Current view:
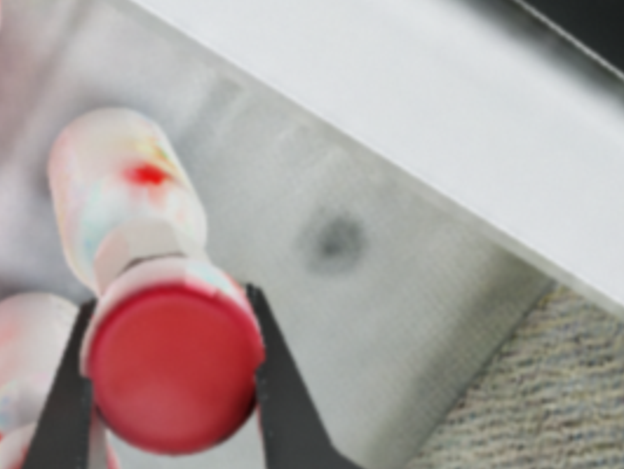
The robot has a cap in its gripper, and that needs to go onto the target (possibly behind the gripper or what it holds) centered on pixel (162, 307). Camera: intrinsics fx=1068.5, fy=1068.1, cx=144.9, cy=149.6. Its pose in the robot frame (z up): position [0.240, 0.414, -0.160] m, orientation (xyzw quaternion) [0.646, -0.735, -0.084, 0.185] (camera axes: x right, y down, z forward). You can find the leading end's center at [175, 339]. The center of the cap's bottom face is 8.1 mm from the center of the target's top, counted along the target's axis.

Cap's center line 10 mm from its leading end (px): [173, 363]
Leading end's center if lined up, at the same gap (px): [172, 338]
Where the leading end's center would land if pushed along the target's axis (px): [164, 309]
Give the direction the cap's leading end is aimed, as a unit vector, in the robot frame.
[-0.28, -0.19, -0.94]
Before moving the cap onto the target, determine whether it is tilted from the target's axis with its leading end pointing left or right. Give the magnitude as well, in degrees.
Right, 7.2°
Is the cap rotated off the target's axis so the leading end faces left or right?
Right
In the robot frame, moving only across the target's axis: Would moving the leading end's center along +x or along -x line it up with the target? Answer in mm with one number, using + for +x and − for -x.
0.3
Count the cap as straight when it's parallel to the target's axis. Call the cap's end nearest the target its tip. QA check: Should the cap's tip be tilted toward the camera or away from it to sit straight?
The tip should be tilted 18.1° toward the camera.
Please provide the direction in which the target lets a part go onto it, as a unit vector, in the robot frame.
[0.00, 0.00, -1.00]
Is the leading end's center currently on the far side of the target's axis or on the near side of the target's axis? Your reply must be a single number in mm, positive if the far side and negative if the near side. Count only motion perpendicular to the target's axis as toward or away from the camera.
0.3
